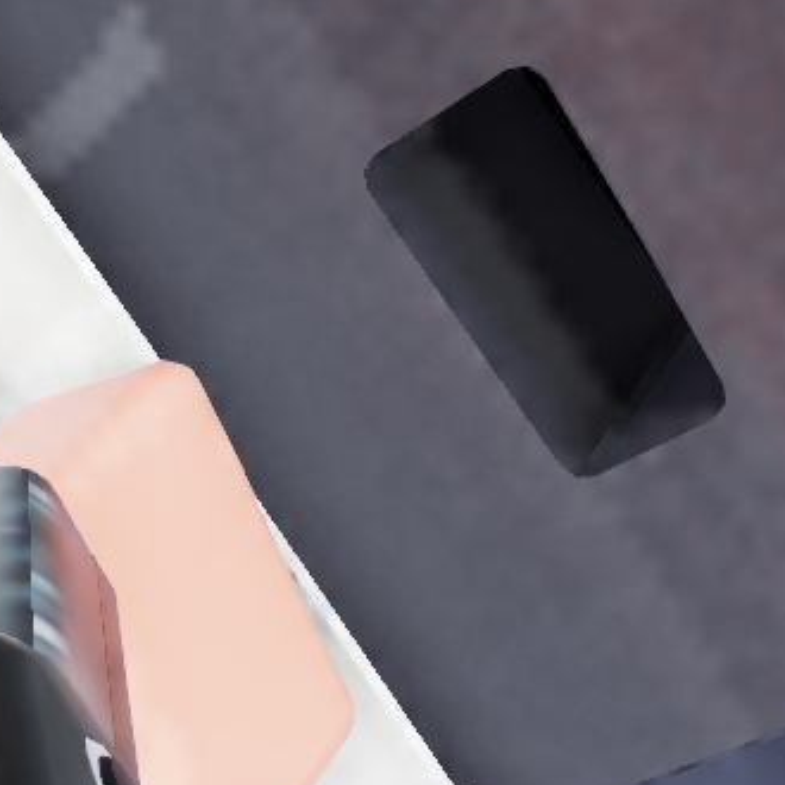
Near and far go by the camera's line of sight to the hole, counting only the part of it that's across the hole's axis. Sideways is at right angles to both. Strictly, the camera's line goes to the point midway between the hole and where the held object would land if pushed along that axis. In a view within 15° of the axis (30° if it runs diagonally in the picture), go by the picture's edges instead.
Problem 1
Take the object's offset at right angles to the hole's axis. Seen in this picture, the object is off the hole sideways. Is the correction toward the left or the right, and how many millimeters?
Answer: Toward the right, 5 mm
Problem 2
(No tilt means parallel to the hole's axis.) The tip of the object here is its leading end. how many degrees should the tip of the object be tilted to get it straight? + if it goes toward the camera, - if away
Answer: -4.2°
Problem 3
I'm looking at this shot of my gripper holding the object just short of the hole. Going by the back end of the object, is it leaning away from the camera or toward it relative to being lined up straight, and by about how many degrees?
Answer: Away from the camera, 4.2°
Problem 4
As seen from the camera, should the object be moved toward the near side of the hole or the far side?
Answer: near
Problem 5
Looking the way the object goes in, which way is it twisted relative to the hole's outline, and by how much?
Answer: Clockwise, 10.9°
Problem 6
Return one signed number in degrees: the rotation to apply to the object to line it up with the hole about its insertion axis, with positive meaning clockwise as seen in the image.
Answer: -10.9
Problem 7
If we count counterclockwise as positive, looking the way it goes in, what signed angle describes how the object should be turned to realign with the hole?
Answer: 10.9°
